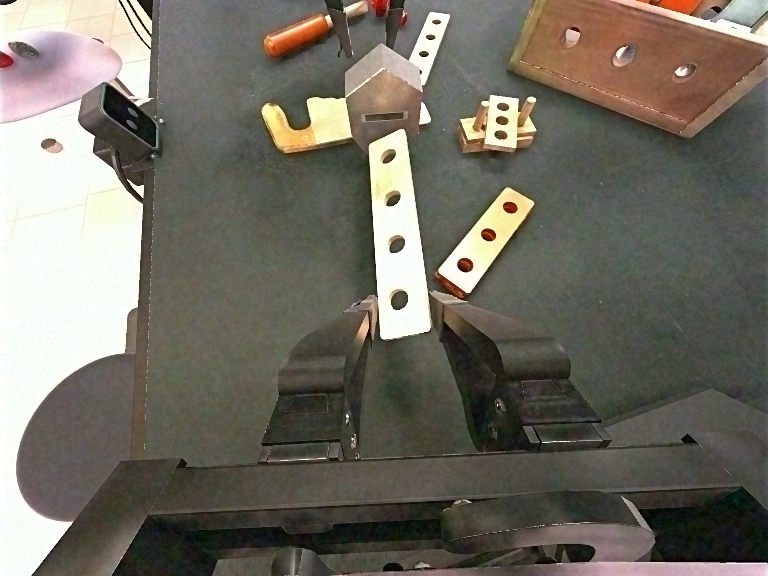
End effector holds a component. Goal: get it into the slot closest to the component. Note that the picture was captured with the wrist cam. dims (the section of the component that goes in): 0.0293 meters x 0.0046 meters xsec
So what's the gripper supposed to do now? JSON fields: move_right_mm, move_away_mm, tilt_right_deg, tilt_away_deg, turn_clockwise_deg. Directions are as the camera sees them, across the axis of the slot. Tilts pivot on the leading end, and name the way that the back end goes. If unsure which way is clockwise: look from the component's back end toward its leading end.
{"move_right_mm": -0.2, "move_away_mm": -3.1, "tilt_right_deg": -1, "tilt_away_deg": 0, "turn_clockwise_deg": 23}

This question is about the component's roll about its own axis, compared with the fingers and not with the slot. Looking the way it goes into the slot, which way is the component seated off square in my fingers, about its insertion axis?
Counterclockwise

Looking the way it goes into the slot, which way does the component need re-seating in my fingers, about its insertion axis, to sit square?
Clockwise

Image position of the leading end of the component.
(386, 138)

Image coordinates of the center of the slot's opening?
(384, 116)

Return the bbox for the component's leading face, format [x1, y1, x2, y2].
[368, 127, 405, 148]

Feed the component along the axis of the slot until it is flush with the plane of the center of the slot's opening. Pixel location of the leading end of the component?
(385, 120)
